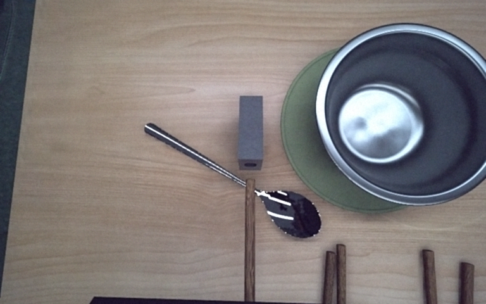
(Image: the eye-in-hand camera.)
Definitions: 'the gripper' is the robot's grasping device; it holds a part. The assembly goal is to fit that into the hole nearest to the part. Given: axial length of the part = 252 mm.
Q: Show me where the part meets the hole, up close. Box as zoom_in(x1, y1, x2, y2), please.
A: zoom_in(190, 130, 290, 230)
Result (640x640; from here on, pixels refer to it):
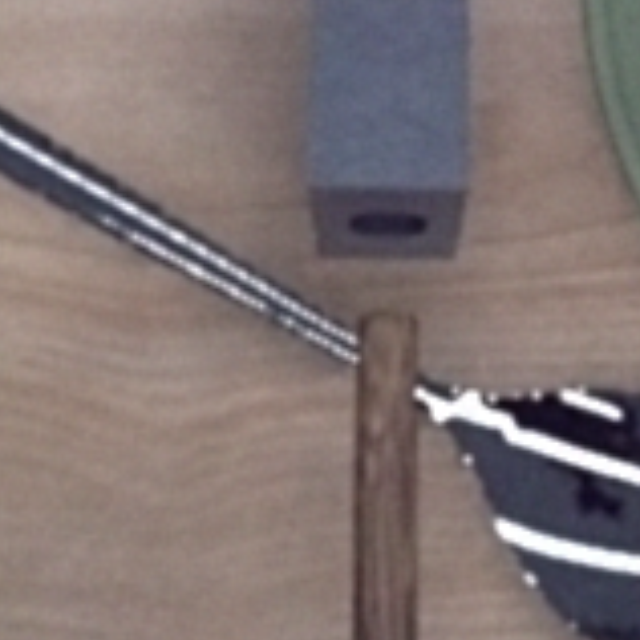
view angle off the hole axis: 73°
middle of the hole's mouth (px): [388, 224]
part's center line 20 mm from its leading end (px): [386, 487]
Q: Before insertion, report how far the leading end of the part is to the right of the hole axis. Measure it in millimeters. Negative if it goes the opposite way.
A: 0.0
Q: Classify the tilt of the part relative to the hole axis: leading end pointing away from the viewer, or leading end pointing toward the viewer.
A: away
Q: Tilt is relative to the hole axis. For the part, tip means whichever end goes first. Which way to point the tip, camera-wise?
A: Toward the camera.
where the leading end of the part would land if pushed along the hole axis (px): [388, 233]
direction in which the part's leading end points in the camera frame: [0.02, -0.89, 0.45]
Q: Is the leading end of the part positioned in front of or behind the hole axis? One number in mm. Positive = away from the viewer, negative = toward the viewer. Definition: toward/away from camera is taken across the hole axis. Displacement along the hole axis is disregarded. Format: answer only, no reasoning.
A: 3.3
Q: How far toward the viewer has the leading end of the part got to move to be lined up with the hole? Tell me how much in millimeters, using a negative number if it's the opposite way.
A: 3.3
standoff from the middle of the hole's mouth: 10.5 mm
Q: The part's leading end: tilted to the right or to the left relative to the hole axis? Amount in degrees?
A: 0°
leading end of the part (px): [387, 318]
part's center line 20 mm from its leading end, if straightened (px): [385, 491]
